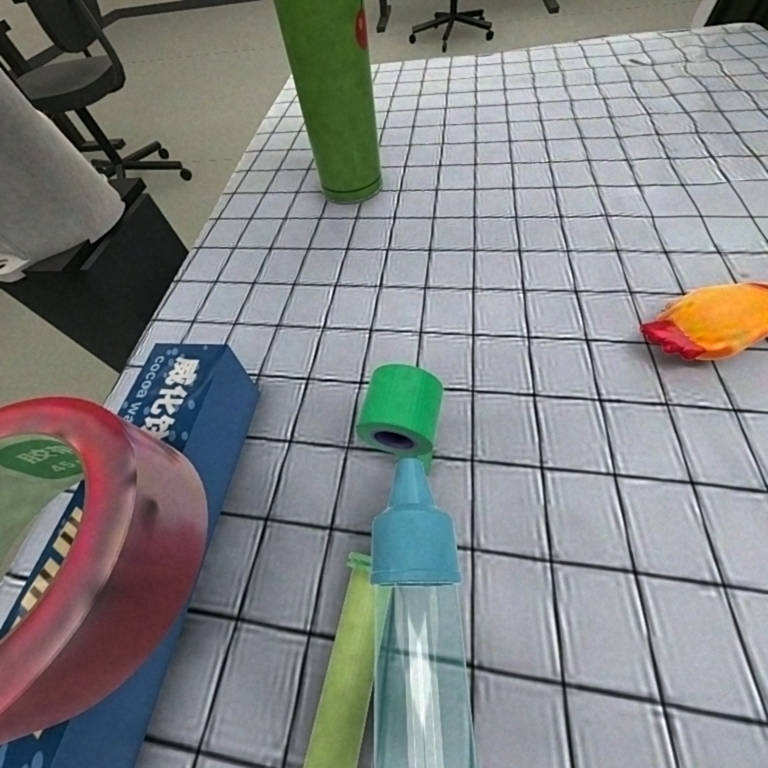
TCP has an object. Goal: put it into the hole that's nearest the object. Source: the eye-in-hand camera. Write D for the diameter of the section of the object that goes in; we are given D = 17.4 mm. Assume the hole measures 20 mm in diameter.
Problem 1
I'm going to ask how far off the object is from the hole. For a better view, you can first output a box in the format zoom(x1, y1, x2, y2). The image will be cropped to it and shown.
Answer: zoom(310, 430, 510, 630)
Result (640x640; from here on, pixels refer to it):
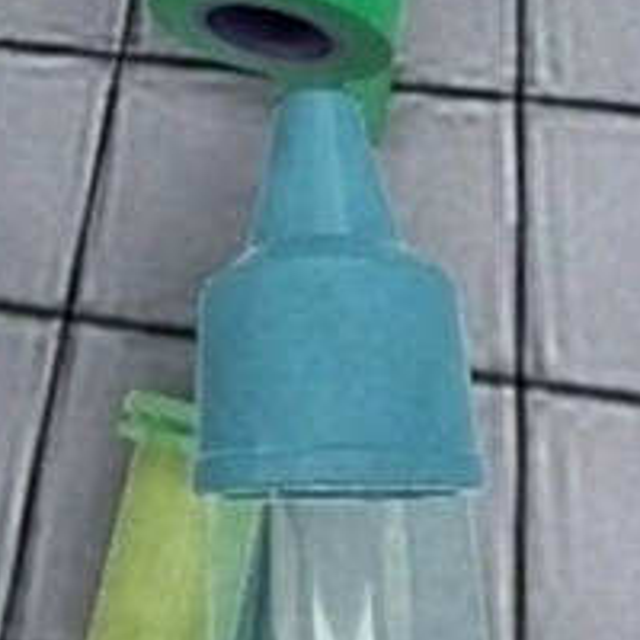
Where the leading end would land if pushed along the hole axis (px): (331,35)

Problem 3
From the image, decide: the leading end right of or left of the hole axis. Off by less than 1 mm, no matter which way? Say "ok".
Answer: Right

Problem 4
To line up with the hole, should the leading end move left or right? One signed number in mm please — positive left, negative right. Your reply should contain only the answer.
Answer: 9.2
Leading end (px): (317,100)

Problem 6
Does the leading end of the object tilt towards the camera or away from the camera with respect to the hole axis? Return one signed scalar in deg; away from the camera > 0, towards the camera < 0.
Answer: 3

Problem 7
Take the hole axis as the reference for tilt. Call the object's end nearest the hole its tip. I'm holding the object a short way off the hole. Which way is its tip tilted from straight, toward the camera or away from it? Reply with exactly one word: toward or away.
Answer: away
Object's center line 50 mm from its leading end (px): (339,516)

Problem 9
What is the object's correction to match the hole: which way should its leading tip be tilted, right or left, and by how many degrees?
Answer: Right, 14 degrees

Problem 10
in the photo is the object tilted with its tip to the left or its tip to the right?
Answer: left
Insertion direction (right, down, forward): [0.23, -0.84, 0.49]

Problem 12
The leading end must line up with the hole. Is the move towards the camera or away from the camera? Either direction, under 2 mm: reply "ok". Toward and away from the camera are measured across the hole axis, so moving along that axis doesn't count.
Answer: Away

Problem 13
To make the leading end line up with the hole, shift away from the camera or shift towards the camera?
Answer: Away
